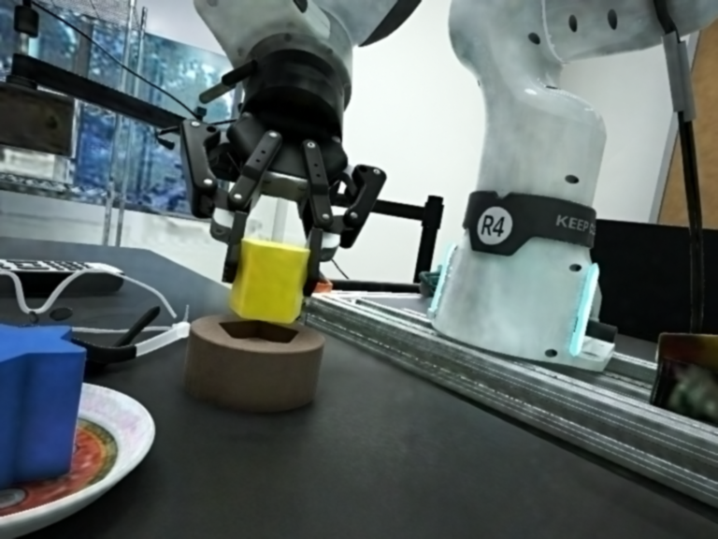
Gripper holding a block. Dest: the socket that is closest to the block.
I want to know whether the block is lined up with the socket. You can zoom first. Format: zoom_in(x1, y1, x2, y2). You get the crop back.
zoom_in(180, 220, 320, 360)
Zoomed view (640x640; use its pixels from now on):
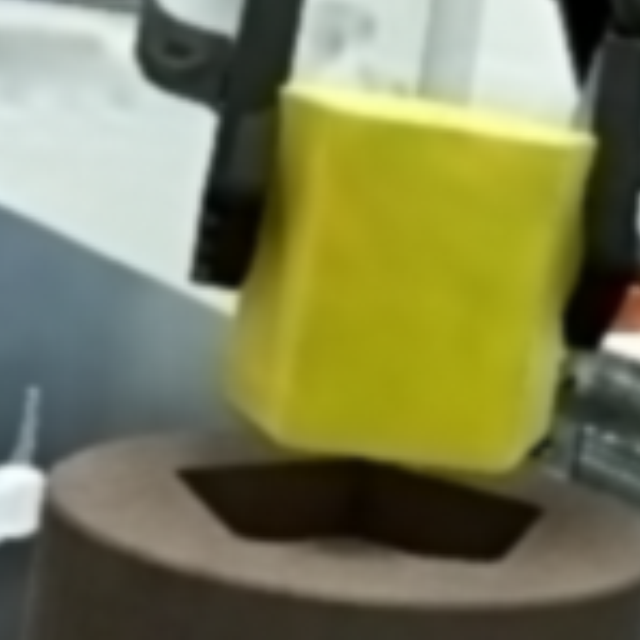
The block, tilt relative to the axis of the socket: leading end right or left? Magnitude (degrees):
left, 1 degree
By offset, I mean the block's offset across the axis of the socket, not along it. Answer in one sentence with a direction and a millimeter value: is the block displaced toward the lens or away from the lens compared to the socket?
It is displaced 3.6 mm away from the lens.
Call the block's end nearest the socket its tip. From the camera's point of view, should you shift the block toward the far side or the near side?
The near side
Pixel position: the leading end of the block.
[389, 427]
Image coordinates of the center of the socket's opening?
[365, 505]
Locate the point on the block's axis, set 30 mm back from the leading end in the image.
[430, 190]
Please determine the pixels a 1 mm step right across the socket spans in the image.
8.4
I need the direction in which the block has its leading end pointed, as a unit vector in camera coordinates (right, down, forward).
[-0.18, 0.98, 0.09]
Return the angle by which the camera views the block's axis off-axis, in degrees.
77 degrees
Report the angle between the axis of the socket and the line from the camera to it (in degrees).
75 degrees
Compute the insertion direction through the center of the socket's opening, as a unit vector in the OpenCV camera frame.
[-0.17, 0.98, 0.09]
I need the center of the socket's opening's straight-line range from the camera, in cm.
25.3 cm
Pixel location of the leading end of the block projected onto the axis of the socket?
[376, 432]
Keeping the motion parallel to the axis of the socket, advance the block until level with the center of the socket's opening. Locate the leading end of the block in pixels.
[378, 499]
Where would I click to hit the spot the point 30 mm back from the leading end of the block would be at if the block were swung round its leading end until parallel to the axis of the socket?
[426, 189]
